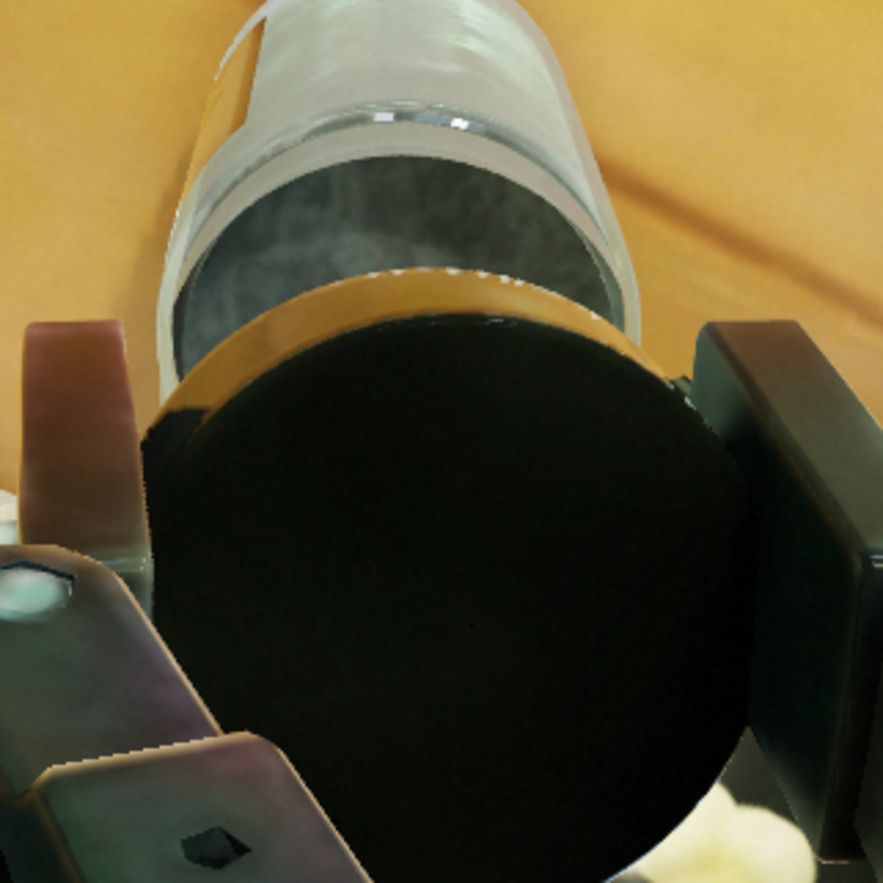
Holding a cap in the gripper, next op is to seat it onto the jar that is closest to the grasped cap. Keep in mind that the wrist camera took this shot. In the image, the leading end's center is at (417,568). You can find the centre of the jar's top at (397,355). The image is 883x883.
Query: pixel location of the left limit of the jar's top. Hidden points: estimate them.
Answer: (181,365)
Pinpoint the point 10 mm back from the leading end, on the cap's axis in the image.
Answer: (440,621)
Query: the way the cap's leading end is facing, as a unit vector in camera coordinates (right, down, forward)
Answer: [-0.05, -0.28, 0.96]
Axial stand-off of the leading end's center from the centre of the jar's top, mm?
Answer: 34.4 mm
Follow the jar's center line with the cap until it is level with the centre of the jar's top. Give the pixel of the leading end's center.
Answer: (408,403)
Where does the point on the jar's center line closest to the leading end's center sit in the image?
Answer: (404,512)
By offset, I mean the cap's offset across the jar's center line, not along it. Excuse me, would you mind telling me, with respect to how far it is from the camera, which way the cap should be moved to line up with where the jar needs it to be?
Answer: Nearer the camera
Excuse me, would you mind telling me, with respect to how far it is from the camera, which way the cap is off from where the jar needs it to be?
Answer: Too far from the camera
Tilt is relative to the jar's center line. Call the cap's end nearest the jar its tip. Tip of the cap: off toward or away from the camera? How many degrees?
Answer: Away, 3°
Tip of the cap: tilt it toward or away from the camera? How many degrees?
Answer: Toward, 3°
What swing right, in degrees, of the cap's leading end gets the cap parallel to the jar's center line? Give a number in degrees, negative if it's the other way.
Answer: 8
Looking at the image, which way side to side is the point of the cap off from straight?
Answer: Left
